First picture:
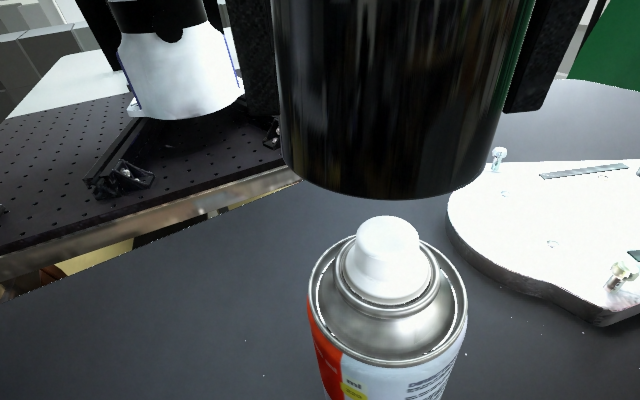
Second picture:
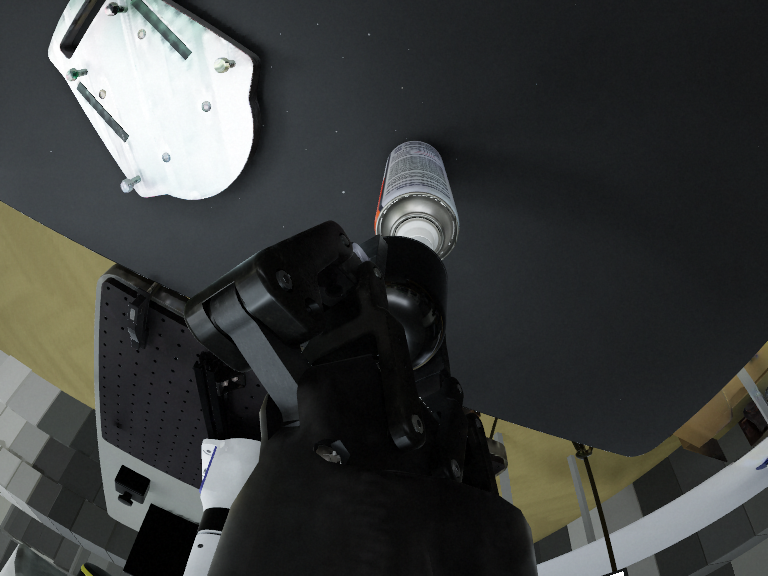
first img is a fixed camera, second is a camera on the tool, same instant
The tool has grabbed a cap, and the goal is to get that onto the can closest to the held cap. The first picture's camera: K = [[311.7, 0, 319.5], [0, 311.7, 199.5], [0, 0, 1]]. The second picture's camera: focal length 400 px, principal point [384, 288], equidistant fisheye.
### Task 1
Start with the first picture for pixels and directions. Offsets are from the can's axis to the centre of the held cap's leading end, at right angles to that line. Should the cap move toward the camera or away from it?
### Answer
toward

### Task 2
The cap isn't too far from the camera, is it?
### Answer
Yes, it is.

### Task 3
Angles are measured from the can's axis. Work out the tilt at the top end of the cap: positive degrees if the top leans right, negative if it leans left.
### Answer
+4°

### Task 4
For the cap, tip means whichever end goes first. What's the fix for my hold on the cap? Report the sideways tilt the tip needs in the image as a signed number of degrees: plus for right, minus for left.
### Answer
4°

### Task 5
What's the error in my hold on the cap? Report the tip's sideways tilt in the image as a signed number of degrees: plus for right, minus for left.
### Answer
-4°

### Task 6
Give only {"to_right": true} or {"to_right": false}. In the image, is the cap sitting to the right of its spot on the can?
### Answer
{"to_right": false}

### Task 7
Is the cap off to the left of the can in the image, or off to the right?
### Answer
It's off to the left.

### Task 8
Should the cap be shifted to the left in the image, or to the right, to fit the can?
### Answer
It should be shifted to the right.

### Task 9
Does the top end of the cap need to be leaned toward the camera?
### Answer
Yes

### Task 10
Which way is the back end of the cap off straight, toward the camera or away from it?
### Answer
Away from the camera, by 4°.

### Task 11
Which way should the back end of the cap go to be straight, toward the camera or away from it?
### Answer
Toward the camera, by 4°.
